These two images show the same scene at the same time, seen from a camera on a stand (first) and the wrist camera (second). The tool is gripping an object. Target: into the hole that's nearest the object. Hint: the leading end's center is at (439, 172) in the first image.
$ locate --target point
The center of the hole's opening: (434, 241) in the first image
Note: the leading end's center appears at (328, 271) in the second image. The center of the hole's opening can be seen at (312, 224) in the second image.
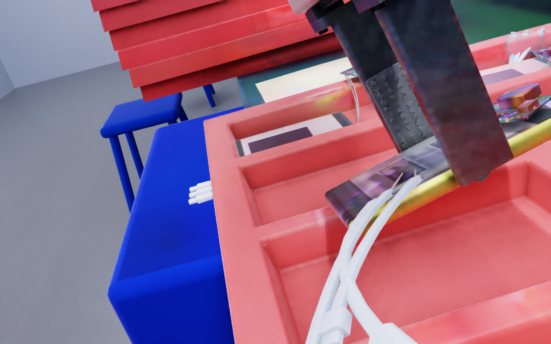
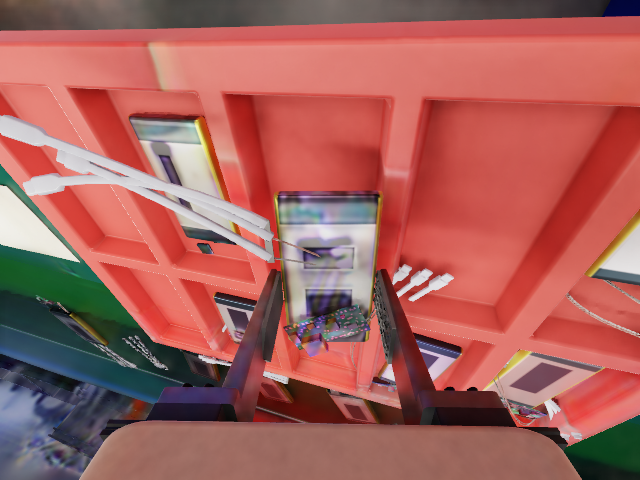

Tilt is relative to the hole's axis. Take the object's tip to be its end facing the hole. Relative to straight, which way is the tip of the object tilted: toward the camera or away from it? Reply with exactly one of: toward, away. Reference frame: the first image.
toward

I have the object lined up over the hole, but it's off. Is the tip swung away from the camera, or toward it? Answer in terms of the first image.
Toward the camera.

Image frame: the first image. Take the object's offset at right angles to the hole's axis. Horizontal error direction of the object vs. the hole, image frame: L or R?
R

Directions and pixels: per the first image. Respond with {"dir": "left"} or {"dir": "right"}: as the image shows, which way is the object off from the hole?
{"dir": "right"}

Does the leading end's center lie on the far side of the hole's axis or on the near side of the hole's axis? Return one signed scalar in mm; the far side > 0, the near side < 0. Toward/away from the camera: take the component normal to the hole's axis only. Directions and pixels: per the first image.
22.3

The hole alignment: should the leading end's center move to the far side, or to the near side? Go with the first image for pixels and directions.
Near side

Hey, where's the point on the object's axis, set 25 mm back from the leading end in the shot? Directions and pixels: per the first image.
(421, 128)

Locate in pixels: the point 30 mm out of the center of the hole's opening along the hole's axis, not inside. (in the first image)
(430, 191)

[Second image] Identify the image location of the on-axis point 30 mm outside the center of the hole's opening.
(298, 255)

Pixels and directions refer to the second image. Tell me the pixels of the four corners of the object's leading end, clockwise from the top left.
(277, 189), (380, 189), (366, 332), (291, 331)

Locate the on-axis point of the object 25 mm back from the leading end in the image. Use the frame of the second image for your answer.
(328, 298)

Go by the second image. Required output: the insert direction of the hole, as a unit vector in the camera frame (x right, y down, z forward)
[0.27, -0.66, 0.70]

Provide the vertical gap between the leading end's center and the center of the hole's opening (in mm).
26.8 mm

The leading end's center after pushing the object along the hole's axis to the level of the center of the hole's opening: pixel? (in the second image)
(337, 243)

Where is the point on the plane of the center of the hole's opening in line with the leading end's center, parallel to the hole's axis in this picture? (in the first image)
(442, 215)
